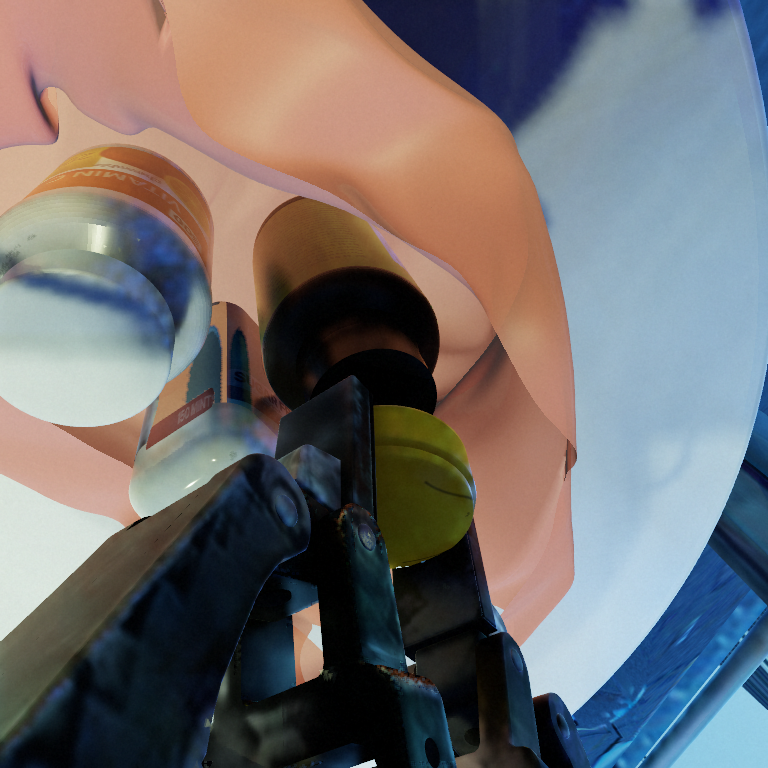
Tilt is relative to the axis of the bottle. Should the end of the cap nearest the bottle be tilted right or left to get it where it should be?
left

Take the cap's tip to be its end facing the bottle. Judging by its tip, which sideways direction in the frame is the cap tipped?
Right

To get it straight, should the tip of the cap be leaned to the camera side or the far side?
Lean it 2.2° to the far side.

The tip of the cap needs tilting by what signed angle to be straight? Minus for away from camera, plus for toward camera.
-2.2°

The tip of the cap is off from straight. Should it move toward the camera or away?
away

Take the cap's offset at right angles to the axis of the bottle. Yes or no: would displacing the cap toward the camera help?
Yes

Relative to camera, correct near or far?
Near

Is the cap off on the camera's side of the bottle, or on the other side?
the other side
